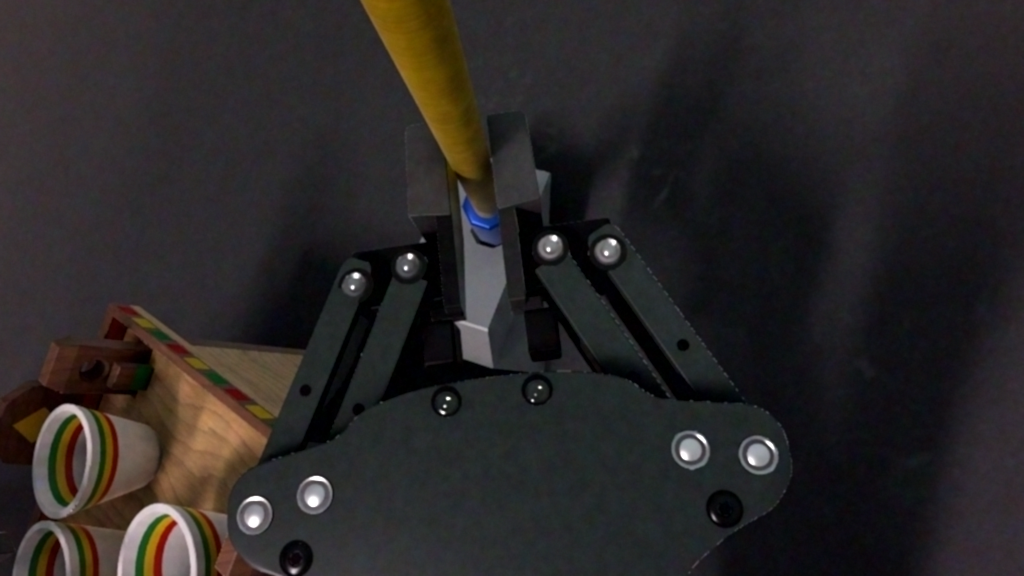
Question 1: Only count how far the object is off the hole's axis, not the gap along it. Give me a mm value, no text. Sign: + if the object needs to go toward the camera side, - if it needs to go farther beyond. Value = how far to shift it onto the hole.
-8.0
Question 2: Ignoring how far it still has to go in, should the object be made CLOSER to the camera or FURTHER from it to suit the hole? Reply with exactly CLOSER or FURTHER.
FURTHER
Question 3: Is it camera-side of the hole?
Yes.
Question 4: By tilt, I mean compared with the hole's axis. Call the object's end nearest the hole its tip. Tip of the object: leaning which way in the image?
Right
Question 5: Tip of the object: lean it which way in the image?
Left
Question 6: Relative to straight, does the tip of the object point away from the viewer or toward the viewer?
away
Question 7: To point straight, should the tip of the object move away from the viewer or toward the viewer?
toward
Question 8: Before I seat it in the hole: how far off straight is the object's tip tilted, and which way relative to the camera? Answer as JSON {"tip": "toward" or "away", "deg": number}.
{"tip": "away", "deg": 25.3}
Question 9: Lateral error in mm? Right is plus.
1.3 mm
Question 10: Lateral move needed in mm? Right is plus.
-1.3 mm
